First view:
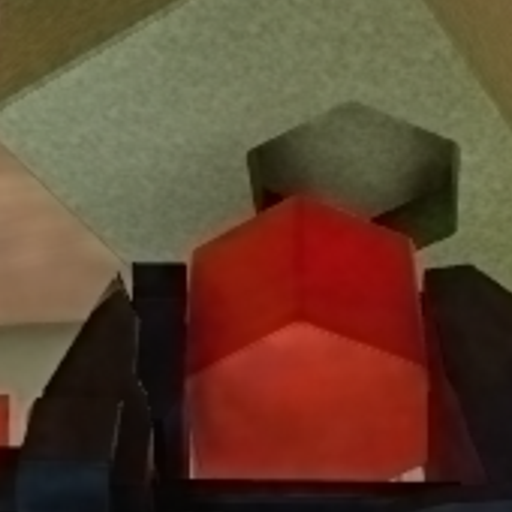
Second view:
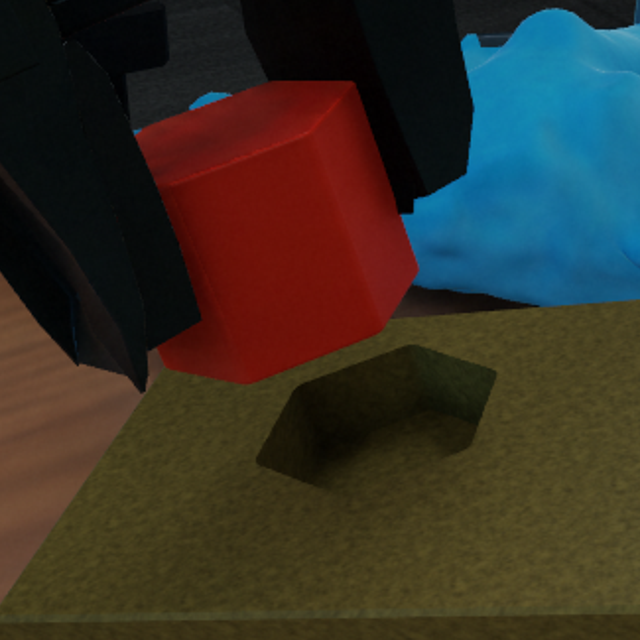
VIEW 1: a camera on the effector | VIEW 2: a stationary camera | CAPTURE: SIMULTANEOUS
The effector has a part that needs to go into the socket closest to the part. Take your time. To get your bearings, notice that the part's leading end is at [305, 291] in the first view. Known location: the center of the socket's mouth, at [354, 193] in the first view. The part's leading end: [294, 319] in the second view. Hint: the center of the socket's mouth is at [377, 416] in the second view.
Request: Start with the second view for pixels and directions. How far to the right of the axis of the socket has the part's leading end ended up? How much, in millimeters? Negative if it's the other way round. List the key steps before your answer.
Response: Leading end at [294, 319], socket at [377, 416]
Gap along the axis ≈ 20.6 mm
Pushed straight in, it lands at [339, 444]
Its miss has a component of 44.9 px to the left
Scale that way ≈ 7.26 px/mm
Offset = 44.9 / 7.26 = 6.2 mm
=> -6.2

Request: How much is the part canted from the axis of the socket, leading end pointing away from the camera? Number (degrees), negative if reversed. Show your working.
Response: Leading end at [294, 319]
20 mm back along its center line: [238, 178]
If it were straight, that would be at [244, 182]
The difference has a component of 6.7 px further from the camera
At about 3.14 px/mm, that's 6.7 / 3.14 = 2.1 mm
Its tail end leans asin(2.1 / 20) = 6° that way, so its leading end points nearer to the camera
=> -6

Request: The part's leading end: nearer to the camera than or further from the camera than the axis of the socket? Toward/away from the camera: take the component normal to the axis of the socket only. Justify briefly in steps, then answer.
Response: The second view: leading end at [294, 319], socket at [377, 416]
The first view: leading end at [305, 291], socket at [354, 193]
Let g be the gap along the axis, d the offset away from the second view's camera, and s the offset to the right in the second view
s ≈ -6.2 mm
In the second view it looks 15.3 mm out along the axis: 0.84 g + 0.54 d + 0.01 s = 15.3
In the first view it looks 13.8 mm out along the axis: 0.67 g - 0.64 d + 0.39 s = 13.8
Solving: g = 20.7 mm, d = -3.7 mm
=> nearer

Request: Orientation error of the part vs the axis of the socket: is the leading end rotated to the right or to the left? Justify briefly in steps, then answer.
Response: Leading end at [294, 319]
20 mm back along its center line: [238, 178]
If it were straight, that would be at [244, 182]
The difference has a component of 5.1 px to the left
At about 8.23 px/mm, that's 5.1 / 8.23 = 0.6 mm
Its tail end leans asin(0.6 / 20) = 2° that way, so its leading end points to the right
=> right
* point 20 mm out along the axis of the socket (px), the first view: [355, 288]
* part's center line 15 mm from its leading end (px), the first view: [306, 363]
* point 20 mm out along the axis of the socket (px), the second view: [336, 295]
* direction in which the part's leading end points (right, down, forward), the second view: [0.28, 0.84, 0.46]
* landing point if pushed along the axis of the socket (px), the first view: [306, 194]
